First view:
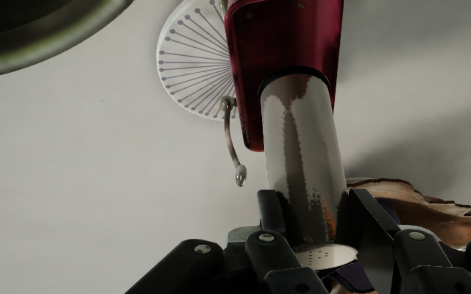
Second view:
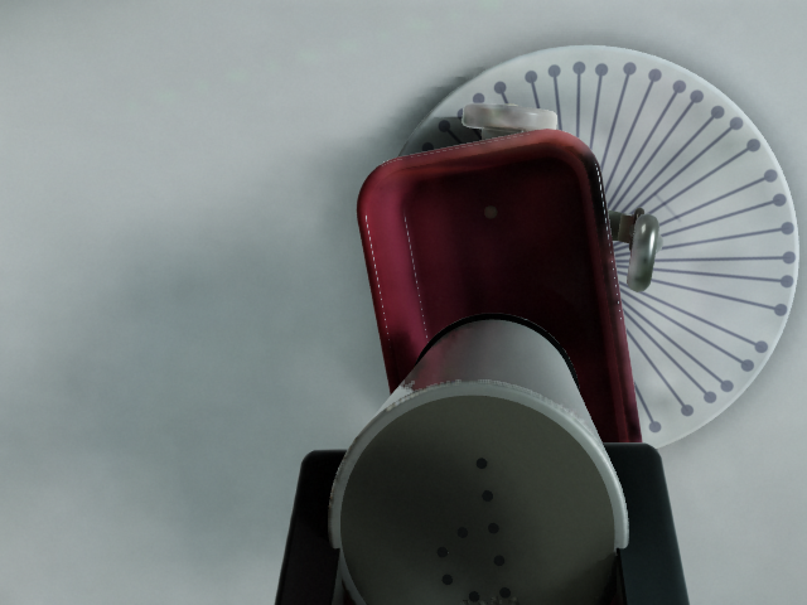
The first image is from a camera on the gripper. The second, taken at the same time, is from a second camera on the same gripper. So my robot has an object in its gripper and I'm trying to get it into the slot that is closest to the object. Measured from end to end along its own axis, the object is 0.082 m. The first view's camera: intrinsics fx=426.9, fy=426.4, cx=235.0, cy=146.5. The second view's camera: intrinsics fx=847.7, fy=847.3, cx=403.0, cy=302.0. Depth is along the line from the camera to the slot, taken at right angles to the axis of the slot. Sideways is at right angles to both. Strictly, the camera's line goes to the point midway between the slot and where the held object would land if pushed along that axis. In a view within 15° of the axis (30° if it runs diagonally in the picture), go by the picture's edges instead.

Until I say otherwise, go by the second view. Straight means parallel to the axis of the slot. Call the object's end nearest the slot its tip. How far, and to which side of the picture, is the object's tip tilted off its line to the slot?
3° to the left
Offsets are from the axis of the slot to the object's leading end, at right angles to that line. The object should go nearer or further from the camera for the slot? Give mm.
Nearer, 1.2 mm.
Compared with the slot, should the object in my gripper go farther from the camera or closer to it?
It should go closer to the camera.
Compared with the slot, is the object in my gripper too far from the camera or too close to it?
It's too far from the camera.
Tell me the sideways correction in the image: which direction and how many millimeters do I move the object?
Right, 1.9 mm
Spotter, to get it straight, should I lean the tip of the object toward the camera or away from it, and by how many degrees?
Toward the camera, 7°
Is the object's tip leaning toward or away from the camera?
It's leaning away from the camera.
